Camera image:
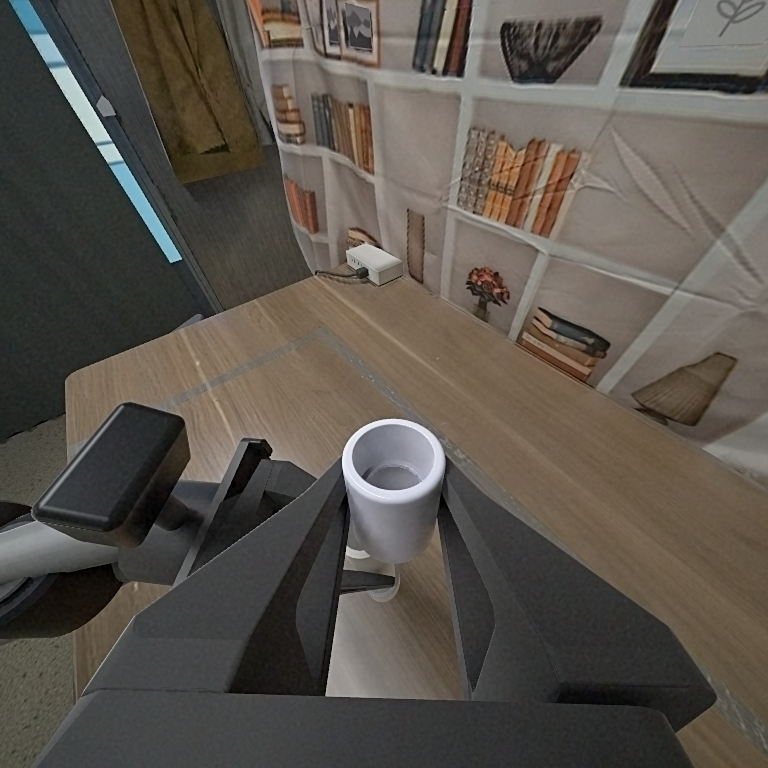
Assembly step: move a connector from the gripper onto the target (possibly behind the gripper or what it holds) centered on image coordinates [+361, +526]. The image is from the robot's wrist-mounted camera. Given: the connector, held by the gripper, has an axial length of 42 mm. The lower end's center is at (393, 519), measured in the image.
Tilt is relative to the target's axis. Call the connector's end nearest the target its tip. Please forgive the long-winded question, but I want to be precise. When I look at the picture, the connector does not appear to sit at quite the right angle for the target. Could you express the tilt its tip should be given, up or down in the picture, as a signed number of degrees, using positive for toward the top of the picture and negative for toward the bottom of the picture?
+12°
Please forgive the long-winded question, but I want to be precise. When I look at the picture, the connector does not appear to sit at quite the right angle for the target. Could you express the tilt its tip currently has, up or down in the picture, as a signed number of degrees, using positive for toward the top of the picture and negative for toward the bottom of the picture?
-12°
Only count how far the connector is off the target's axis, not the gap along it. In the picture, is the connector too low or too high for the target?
It's too low in the picture.
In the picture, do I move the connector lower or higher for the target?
Move it higher in the picture.
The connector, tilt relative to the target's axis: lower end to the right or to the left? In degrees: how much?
2 deg left
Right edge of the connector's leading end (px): (434, 519)
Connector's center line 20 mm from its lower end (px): (393, 492)
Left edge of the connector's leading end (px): (353, 519)
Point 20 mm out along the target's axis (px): (356, 512)
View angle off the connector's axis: 27 deg
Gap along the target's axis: 16.6 mm
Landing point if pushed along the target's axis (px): (394, 530)
